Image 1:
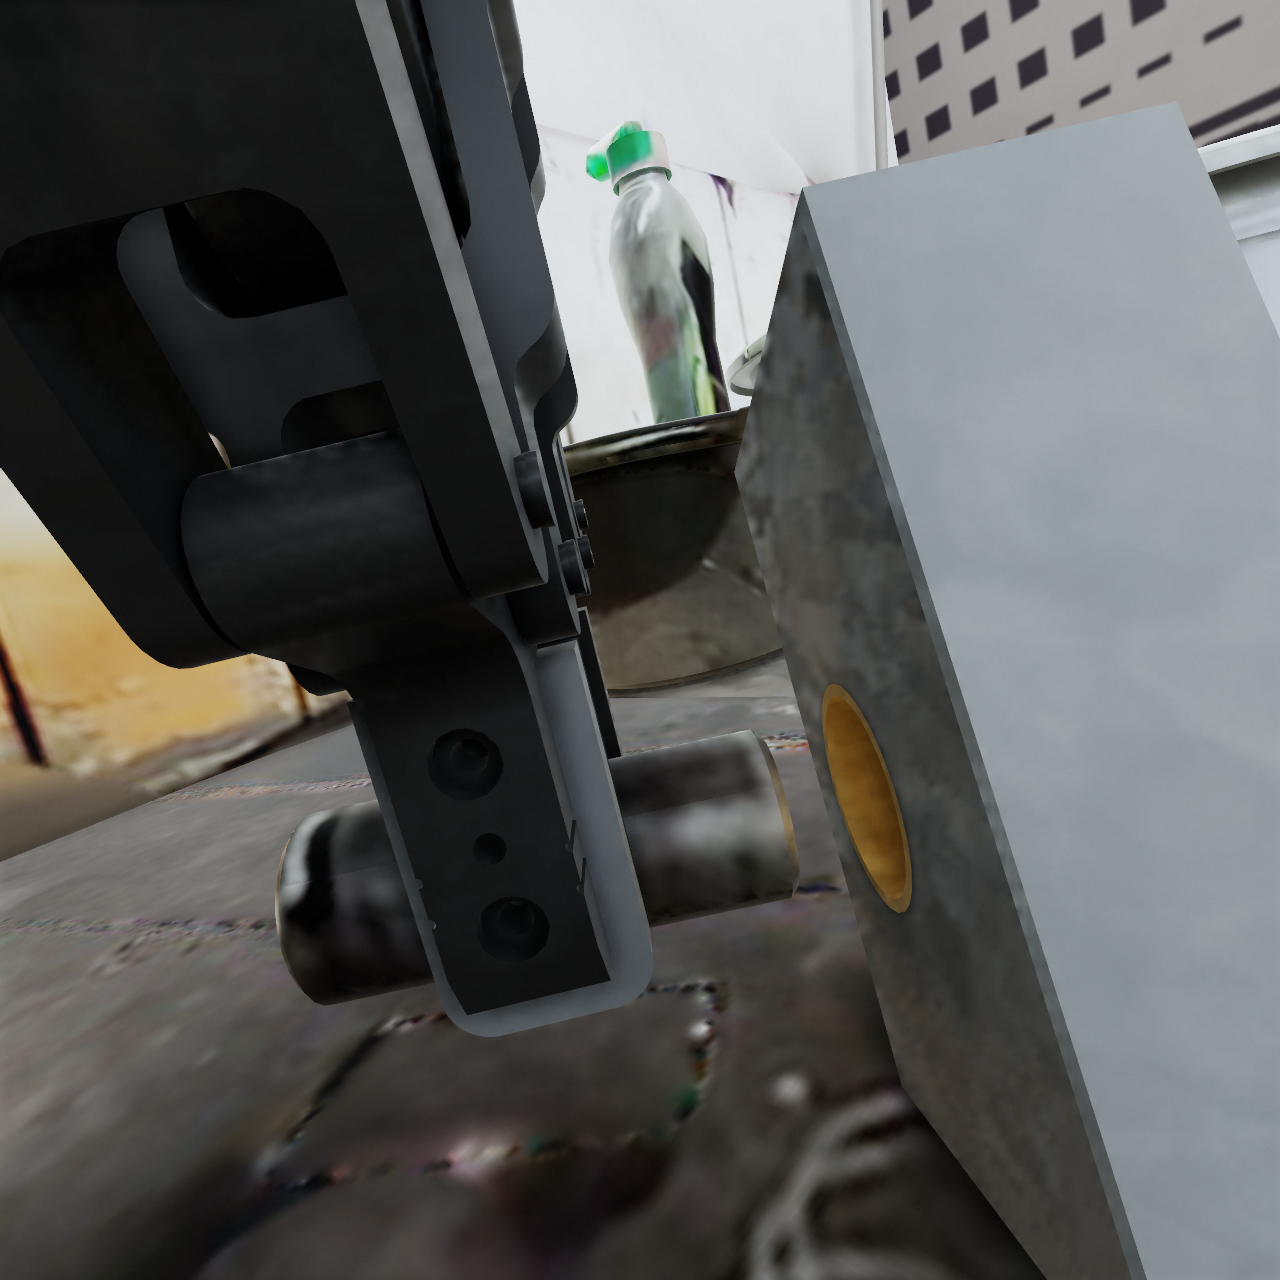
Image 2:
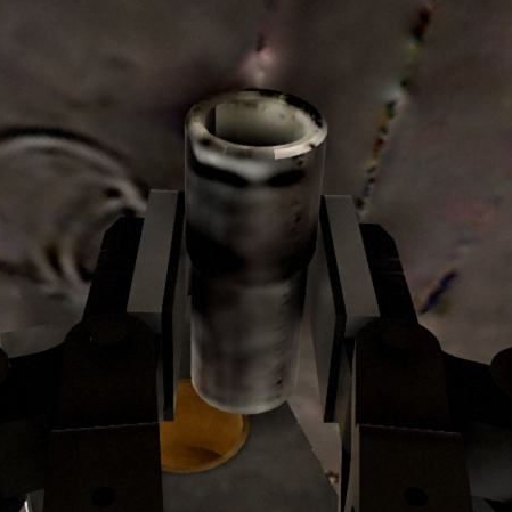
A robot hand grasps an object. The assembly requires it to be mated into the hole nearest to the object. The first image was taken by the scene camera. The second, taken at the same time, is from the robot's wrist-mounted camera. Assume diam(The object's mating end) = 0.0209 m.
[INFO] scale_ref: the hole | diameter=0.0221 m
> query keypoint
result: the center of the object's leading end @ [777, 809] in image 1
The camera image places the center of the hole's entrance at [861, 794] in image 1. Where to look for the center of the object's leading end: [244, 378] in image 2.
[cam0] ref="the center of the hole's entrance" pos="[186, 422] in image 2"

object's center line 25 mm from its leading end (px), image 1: [582, 850]
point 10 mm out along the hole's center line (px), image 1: [772, 815]
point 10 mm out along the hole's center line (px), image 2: [186, 386]
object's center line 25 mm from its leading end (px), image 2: [249, 280]
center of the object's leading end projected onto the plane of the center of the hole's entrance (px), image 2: [243, 406]
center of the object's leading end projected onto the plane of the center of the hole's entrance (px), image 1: [837, 795]
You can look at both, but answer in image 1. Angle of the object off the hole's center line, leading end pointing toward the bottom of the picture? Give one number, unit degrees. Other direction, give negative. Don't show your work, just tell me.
+1
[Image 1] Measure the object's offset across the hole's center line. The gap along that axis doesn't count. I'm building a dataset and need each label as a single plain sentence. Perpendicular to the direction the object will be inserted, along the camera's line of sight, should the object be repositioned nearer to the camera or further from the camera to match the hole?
It should be repositioned nearer to the camera.
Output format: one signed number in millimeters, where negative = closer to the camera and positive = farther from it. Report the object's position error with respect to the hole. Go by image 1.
12.0
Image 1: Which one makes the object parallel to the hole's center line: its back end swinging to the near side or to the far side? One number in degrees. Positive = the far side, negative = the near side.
0
